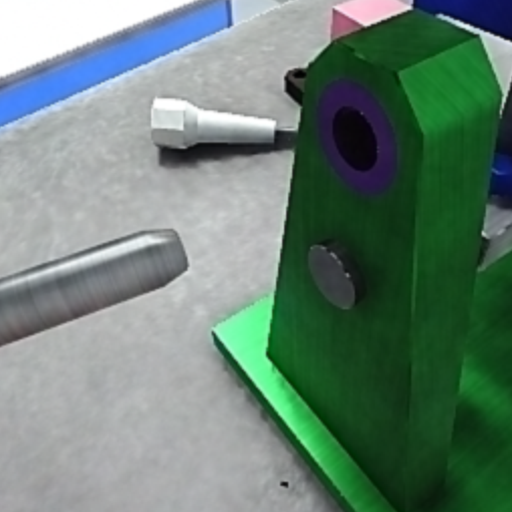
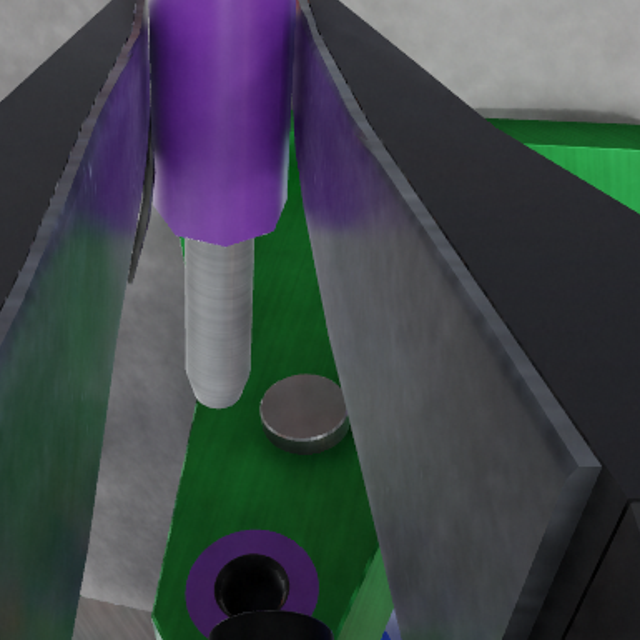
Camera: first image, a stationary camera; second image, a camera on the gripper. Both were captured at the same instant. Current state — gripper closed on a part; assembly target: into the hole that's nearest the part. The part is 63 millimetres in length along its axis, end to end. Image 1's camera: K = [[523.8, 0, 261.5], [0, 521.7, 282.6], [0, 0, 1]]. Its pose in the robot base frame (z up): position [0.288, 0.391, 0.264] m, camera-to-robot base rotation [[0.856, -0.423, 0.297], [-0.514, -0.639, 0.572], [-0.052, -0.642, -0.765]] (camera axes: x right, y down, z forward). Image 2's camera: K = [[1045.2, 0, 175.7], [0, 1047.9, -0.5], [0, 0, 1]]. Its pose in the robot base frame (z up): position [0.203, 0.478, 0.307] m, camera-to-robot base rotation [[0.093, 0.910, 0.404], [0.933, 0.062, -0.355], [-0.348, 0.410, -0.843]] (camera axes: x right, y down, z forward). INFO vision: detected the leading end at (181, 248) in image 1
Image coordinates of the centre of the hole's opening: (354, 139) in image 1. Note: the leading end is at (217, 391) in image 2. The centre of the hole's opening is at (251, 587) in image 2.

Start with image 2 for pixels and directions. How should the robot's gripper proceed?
Swing the part's tail end 9° left and 6° away from the camera, pivoting on its leading end. Move the part 0.6 mm left and 2.7 mm towards the camera. Then push it straight in.
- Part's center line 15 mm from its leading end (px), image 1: (69, 288)
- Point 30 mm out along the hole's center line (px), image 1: (182, 228)
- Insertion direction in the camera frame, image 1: [0.81, -0.48, 0.34]
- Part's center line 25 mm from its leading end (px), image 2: (219, 233)
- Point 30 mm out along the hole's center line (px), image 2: (217, 414)
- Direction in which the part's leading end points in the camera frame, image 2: [0.01, 0.89, 0.45]
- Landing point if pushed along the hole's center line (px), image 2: (252, 569)
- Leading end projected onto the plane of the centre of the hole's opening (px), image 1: (356, 156)
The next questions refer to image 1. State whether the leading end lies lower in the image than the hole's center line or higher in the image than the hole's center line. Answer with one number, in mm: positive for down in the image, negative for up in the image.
2.3
